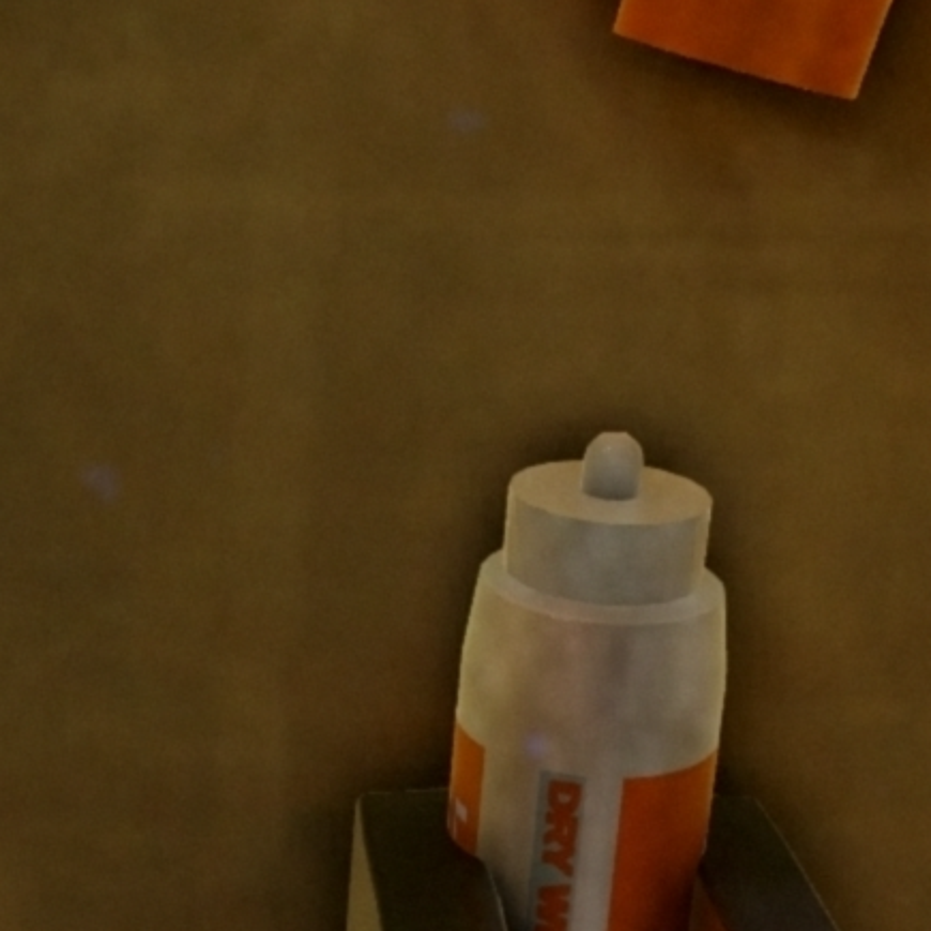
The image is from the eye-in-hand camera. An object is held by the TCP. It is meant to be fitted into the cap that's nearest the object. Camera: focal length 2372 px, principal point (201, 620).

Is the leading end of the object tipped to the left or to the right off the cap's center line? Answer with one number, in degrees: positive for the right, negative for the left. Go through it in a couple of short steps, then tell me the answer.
Leading end at (616, 432)
30 mm back along its center line: (572, 857)
If it were straight, that would be at (479, 855)
The difference has a component of 89.6 px to the right
At about 15.09 px/mm, that's 89.6 / 15.09 = 5.9 mm
Its tail end leans asin(5.9 / 30) = 11° that way, so its leading end points to the left
Answer: -11

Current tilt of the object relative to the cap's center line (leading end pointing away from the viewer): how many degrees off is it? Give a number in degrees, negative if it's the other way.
-6

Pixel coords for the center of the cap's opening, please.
(733, 64)

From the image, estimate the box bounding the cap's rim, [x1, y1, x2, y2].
[625, 33, 843, 95]

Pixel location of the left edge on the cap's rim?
(624, 33)

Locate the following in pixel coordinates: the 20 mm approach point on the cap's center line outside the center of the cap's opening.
(634, 370)

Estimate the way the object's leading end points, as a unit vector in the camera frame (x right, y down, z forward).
[0.03, -0.93, -0.38]

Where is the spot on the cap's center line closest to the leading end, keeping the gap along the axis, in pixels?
(619, 415)

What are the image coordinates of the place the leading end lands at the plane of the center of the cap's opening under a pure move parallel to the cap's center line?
(734, 68)

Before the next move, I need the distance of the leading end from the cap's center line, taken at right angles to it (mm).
5.6
